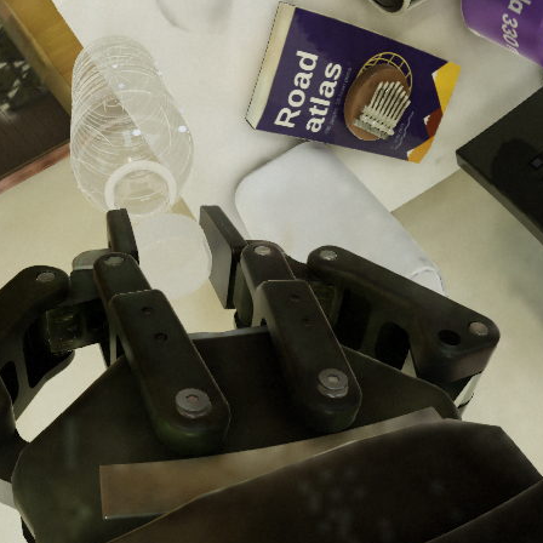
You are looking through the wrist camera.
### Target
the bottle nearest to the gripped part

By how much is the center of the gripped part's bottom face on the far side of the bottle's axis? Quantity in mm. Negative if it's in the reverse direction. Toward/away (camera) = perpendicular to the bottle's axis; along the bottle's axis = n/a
-5.3
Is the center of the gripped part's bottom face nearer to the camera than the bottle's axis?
yes
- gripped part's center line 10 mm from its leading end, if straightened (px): [170, 264]
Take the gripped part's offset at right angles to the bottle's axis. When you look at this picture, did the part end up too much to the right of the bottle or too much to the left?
right
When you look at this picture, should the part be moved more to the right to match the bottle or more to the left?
left
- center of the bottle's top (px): [144, 209]
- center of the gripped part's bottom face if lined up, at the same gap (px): [154, 260]
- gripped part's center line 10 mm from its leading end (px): [170, 264]
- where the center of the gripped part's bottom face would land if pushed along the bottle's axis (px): [153, 196]
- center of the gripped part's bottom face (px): [165, 246]
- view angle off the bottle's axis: 35°
